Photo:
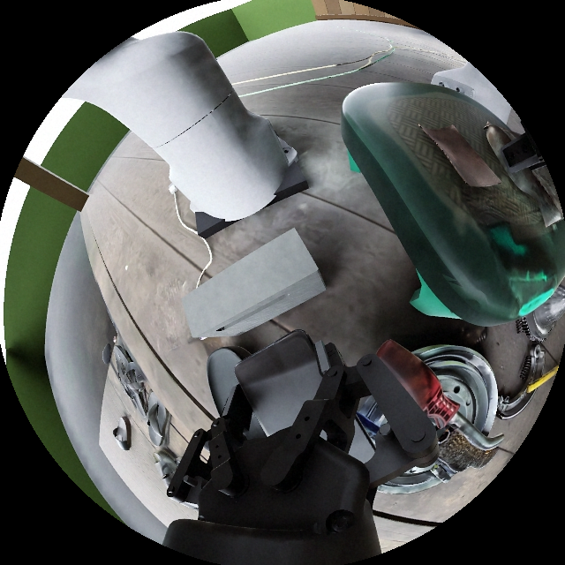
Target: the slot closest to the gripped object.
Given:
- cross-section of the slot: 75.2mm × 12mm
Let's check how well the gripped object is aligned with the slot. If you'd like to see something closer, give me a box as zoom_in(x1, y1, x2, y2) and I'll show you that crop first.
zoom_in(180, 260, 360, 440)
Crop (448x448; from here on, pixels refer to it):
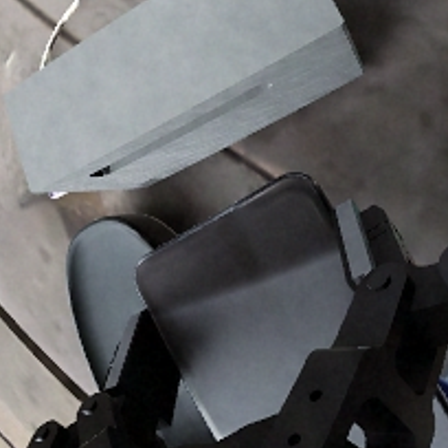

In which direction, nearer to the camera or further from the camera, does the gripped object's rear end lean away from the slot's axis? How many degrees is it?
7 degrees nearer

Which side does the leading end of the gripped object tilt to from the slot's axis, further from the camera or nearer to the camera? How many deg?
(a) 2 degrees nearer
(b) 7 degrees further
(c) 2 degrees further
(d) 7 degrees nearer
b

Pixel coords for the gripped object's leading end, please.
[211, 218]

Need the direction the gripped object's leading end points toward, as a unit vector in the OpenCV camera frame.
[-0.47, -0.78, 0.41]

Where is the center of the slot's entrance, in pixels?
[175, 134]

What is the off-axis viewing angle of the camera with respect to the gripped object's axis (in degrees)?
80

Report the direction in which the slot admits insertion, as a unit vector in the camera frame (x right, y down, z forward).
[-0.42, -0.85, 0.31]

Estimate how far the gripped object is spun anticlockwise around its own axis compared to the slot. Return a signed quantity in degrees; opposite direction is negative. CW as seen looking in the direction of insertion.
0

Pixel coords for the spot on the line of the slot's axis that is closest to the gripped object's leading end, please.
[212, 219]

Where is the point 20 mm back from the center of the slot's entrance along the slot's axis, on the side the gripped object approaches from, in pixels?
[198, 187]

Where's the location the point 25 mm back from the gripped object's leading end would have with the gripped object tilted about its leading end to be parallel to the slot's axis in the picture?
[243, 288]

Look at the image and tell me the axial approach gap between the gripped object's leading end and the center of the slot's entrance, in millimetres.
31.7

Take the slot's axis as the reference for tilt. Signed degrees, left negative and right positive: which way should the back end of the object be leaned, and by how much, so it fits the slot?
-3°

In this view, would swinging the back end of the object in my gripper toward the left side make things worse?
No

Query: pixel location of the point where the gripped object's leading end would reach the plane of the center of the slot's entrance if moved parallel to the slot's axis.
[173, 129]

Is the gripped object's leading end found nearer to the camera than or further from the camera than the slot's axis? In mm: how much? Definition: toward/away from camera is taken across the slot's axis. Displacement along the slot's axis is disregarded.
Hard to tell from this view: probably between 13.0 mm nearer and 1.0 mm further. I'd look again from closer, or from another side.
